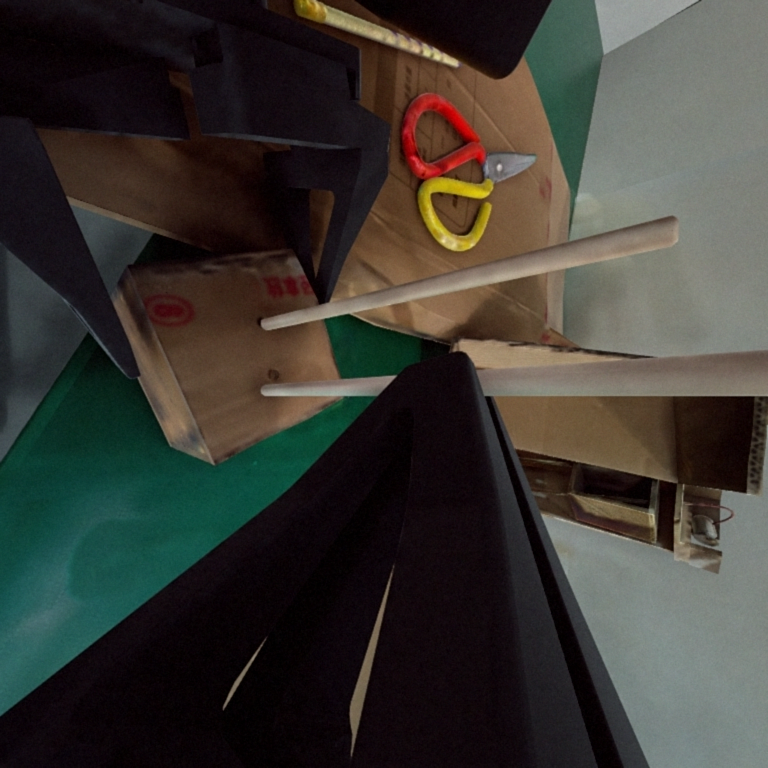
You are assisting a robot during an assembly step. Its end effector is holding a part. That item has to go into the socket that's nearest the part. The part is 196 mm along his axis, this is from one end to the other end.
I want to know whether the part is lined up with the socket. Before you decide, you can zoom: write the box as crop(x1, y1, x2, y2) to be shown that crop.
crop(210, 340, 310, 440)
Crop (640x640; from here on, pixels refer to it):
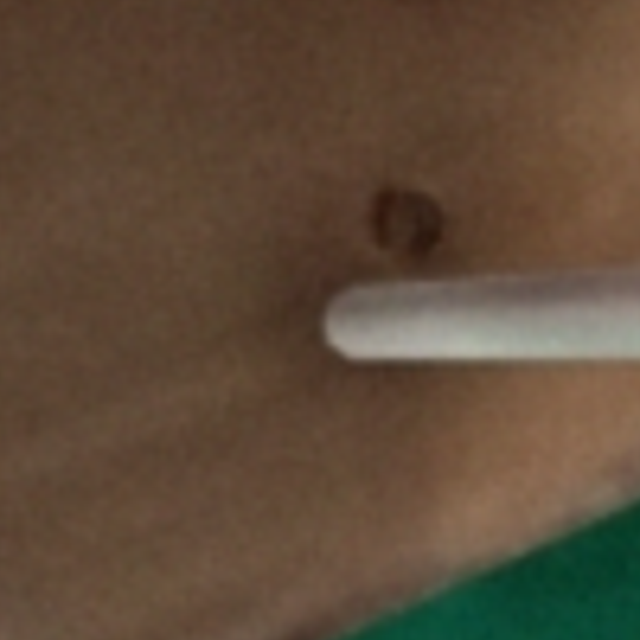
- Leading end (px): (356, 322)
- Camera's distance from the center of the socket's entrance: 15.2 cm
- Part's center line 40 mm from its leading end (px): (631, 312)
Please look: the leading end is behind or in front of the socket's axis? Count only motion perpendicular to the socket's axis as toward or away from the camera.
In front
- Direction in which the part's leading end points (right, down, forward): [-0.64, 0.03, 0.76]
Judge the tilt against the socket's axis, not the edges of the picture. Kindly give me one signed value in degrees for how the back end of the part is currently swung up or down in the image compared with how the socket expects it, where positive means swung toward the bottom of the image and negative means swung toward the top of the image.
-2°
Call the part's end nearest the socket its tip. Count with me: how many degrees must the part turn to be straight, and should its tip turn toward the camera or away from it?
5 degrees, toward the camera.
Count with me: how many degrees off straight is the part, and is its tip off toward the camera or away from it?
5 degrees, away from the camera.
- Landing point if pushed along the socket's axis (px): (336, 320)
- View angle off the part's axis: 20°
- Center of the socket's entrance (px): (414, 222)
